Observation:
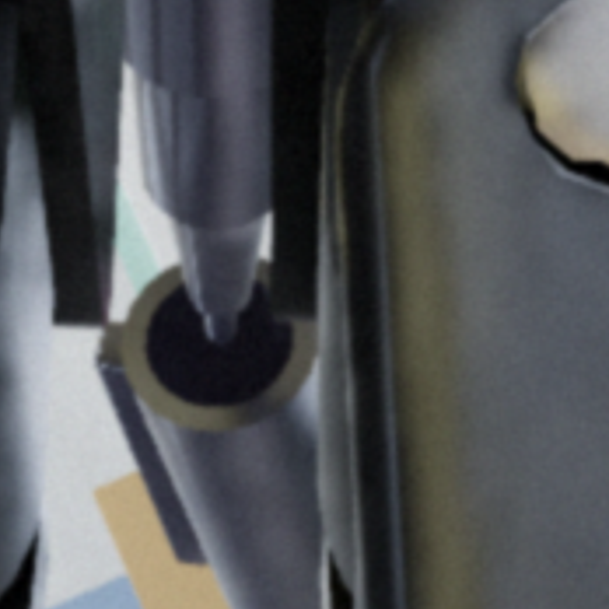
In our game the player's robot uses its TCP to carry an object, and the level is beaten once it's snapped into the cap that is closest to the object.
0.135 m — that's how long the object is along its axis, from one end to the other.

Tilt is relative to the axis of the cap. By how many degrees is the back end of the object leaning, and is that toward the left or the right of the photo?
9°, toward the right.
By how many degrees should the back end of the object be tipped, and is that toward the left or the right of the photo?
9°, toward the left.
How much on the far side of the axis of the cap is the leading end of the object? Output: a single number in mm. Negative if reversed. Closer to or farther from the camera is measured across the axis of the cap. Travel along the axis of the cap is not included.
-1.7
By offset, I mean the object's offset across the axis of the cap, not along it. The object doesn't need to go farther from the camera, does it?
Yes, it does.
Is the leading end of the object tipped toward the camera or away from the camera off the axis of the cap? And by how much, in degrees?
Toward, 3 degrees
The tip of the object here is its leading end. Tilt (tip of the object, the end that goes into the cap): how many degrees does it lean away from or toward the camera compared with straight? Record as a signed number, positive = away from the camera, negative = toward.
-3°
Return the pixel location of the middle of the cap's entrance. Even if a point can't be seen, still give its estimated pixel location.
[219, 339]
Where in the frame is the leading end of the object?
[220, 340]
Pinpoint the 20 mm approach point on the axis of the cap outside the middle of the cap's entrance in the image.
[153, 142]
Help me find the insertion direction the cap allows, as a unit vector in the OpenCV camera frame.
[0.25, 0.63, 0.73]
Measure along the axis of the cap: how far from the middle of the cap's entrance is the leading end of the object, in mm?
2.8 mm
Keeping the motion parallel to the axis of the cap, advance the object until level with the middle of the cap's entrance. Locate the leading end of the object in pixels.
[229, 365]
